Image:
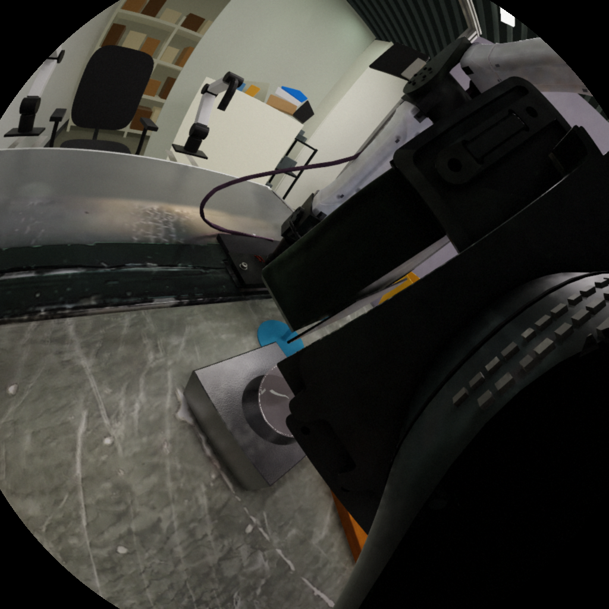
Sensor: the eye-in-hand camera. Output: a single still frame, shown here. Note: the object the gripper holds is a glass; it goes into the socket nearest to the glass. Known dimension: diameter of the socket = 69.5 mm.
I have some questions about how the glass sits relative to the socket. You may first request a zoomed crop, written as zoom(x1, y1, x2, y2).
zoom(220, 330, 380, 490)
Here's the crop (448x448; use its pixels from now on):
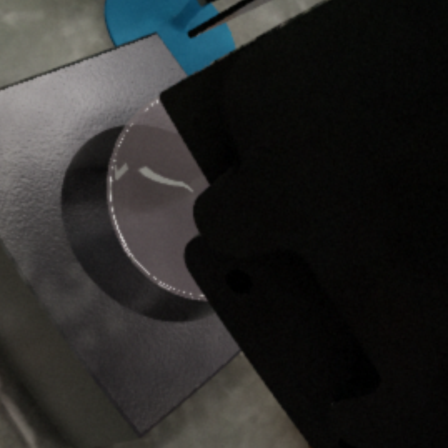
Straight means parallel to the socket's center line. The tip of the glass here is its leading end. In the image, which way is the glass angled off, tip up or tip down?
Tip up
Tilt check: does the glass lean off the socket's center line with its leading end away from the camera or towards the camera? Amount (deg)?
16 deg away
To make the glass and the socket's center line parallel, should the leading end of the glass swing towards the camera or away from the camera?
Towards
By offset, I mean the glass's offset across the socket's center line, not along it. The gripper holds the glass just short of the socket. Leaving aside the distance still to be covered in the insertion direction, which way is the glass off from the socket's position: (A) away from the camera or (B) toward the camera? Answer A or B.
A
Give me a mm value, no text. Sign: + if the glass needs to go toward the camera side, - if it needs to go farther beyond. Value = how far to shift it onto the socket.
7.7
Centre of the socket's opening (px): (163, 218)
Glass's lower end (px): (209, 192)
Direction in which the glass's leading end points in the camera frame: [-0.50, 0.41, 0.76]
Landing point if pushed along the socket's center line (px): (182, 213)
